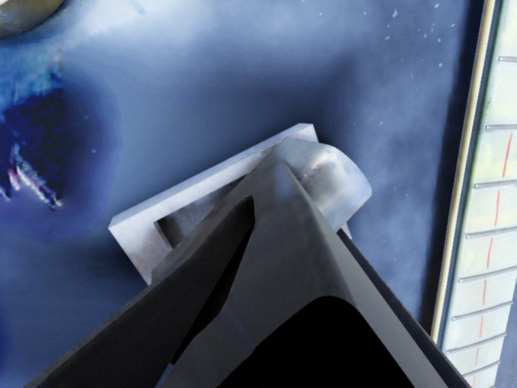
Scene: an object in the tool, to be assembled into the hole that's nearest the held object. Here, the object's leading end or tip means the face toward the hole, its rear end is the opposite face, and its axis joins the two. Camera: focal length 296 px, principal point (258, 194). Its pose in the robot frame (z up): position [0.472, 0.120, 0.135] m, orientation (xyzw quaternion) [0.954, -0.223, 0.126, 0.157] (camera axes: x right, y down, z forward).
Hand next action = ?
Turn the object 18.5 deg clockwise, as seen from its rear end. Shift the object 4.4 mm to the right and 3.2 mm toward the bottom of the picture. Then slide it straight in.
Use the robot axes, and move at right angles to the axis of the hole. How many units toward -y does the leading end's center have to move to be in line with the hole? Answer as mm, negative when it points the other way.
4.7
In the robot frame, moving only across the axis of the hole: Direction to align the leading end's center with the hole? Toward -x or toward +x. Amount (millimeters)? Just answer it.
+x, 2.7 mm
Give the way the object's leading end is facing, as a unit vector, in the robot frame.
[0.01, 0.01, -1.00]
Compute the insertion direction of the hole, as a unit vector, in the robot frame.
[0.00, 0.00, -1.00]
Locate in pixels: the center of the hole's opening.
(233, 207)
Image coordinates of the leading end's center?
(238, 221)
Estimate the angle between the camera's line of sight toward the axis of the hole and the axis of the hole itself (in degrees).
21.6 deg
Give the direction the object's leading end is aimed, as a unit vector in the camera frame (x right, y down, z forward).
[-0.31, -0.26, 0.92]
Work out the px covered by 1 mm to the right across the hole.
2.3
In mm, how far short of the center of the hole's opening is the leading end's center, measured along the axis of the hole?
26.4 mm
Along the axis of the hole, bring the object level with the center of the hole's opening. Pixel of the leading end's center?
(223, 201)
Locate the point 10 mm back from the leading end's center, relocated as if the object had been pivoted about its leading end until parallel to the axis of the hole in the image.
(246, 231)
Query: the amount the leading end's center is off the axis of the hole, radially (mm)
5.4 mm
